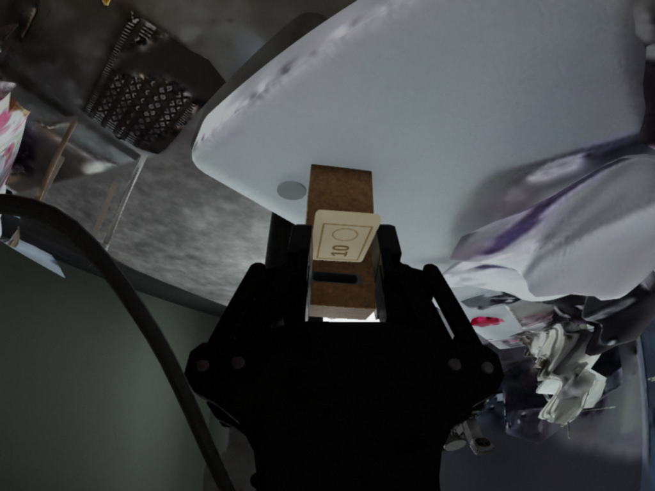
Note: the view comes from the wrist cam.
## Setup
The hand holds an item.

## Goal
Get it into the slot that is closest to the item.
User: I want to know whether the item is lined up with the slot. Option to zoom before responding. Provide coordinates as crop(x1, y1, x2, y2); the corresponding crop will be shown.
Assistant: crop(270, 210, 390, 330)
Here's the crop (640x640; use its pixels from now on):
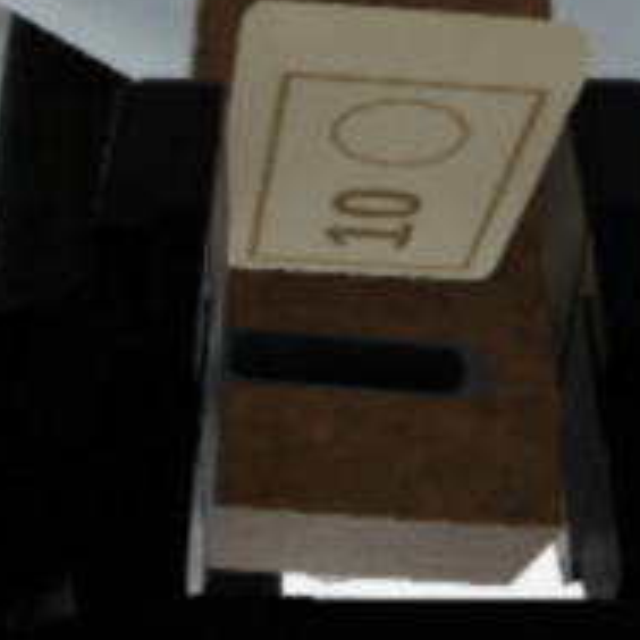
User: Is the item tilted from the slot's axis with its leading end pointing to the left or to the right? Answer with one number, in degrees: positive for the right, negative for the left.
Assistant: +1
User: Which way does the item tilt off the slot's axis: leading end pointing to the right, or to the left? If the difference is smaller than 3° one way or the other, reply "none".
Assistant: none
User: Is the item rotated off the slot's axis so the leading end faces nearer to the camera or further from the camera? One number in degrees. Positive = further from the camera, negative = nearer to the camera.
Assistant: -1
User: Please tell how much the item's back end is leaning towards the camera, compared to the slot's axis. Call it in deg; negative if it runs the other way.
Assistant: -1
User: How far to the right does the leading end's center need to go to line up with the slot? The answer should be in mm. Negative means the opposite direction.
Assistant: +3.5
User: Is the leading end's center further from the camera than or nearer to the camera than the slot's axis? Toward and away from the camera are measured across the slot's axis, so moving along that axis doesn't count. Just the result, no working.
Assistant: nearer
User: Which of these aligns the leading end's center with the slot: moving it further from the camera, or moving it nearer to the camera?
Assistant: further
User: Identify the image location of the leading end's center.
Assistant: [352, 255]
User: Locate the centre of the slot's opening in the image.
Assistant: [348, 363]
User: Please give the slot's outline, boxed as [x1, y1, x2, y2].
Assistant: [229, 331, 464, 394]
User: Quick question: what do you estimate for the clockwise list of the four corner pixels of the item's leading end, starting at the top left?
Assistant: [212, 223], [489, 239], [491, 286], [211, 271]
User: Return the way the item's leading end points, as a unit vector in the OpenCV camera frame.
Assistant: [-0.11, 0.46, 0.88]
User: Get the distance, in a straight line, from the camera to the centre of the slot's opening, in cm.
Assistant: 19.6 cm
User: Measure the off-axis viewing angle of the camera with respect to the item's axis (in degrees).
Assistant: 27
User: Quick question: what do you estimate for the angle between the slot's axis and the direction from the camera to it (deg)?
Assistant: 23
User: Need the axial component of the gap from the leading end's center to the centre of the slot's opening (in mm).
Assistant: 37.5
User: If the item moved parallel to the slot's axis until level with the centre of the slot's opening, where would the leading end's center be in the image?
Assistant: [301, 396]
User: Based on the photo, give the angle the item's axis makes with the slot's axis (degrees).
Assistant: 1
